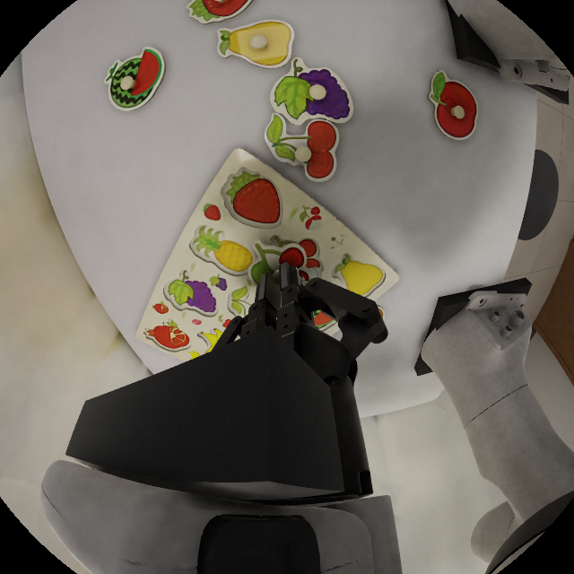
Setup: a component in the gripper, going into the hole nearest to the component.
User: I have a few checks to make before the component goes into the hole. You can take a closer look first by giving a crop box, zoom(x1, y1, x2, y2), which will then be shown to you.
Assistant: zoom(170, 190, 340, 360)
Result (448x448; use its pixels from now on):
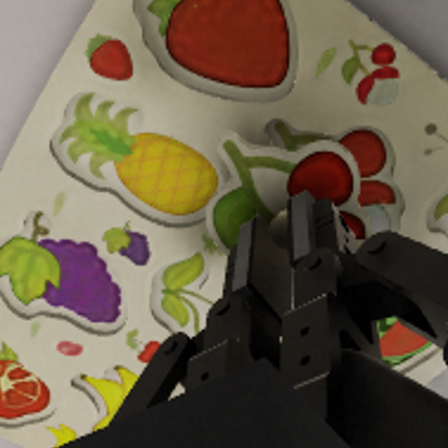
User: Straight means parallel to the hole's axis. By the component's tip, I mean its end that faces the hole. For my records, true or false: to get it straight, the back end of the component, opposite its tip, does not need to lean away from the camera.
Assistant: False
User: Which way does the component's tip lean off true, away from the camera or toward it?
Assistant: Away
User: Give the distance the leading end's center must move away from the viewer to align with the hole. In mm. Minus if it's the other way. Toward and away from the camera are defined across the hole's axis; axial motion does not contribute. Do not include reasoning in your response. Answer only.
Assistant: 7.8
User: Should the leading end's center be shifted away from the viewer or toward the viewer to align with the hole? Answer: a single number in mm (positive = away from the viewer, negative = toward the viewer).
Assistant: 7.8
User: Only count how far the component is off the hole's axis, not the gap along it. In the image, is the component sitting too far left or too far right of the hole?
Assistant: Left
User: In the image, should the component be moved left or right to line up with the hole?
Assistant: Right
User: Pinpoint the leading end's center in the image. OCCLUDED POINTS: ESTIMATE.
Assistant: (290, 222)
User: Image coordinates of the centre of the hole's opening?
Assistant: (329, 200)
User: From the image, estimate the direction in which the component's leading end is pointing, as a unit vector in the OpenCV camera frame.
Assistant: [0.00, -0.55, 0.84]
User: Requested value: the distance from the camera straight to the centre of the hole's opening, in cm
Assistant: 24.8 cm
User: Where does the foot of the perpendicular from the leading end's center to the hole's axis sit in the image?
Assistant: (334, 238)
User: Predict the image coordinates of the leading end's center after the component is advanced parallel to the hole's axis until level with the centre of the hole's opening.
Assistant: (289, 185)
